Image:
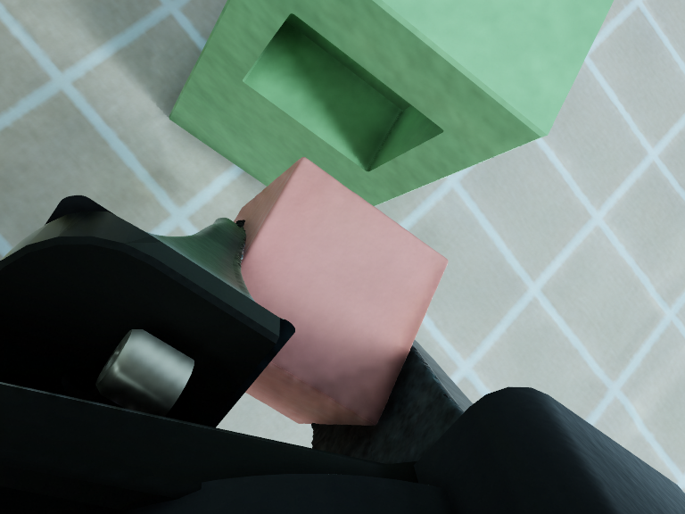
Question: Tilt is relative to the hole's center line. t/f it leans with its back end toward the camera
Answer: true
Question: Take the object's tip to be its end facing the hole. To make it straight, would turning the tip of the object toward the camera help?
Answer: Yes
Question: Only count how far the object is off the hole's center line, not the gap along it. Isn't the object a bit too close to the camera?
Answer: No
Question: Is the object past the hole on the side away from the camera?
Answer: Yes
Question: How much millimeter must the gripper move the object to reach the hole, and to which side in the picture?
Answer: 13.8 mm to the left
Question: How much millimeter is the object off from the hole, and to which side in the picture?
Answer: 13.8 mm to the right
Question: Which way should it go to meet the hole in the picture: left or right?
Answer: Left
